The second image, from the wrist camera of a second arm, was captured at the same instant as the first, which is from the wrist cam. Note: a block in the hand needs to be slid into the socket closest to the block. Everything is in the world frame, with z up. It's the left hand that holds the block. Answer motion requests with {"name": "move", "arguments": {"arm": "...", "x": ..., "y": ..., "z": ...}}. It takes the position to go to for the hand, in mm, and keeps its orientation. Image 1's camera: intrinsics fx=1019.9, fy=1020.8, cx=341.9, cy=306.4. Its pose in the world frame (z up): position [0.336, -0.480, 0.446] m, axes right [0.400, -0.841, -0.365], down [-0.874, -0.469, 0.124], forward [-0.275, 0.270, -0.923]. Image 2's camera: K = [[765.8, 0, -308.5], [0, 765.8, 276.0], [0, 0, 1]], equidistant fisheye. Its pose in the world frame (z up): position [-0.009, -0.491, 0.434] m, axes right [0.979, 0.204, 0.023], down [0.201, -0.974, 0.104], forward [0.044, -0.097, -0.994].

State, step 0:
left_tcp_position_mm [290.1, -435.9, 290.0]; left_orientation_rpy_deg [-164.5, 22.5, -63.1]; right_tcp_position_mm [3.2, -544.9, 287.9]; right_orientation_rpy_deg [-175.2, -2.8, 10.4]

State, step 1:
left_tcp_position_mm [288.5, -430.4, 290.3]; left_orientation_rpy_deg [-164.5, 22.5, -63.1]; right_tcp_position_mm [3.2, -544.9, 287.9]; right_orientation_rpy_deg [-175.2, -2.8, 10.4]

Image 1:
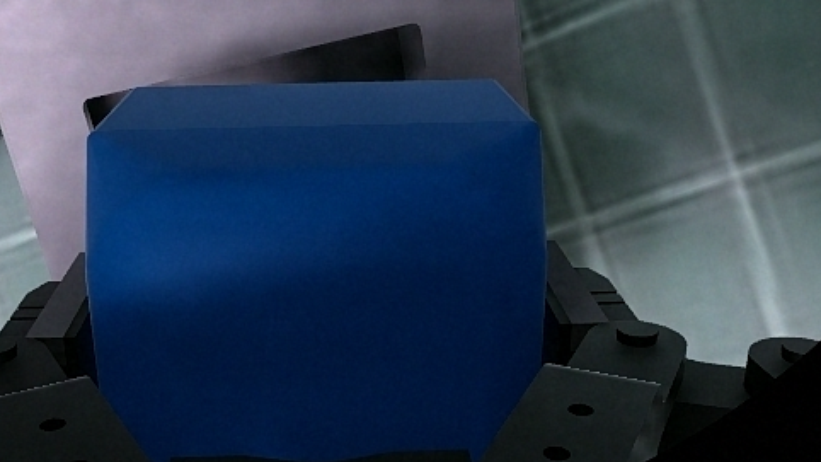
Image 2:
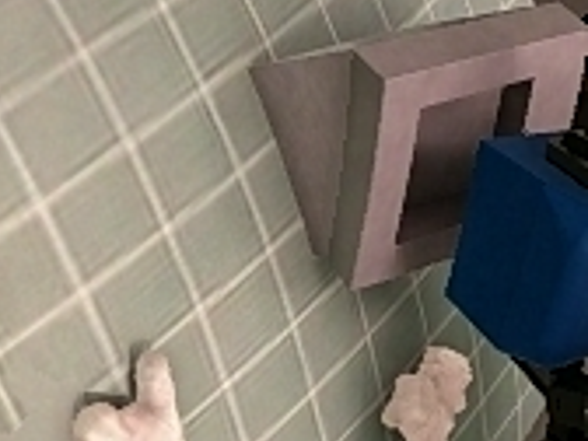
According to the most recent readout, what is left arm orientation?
[-164.5, 22.5, -63.1]
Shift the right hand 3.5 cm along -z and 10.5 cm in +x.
{"name": "move", "arguments": {"arm": "right", "x": 108.2, "y": -544.9, "z": 252.9}}
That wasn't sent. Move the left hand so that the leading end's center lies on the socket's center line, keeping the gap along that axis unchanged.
{"name": "move", "arguments": {"arm": "left", "x": 285.8, "y": -431.5, "z": 289.5}}
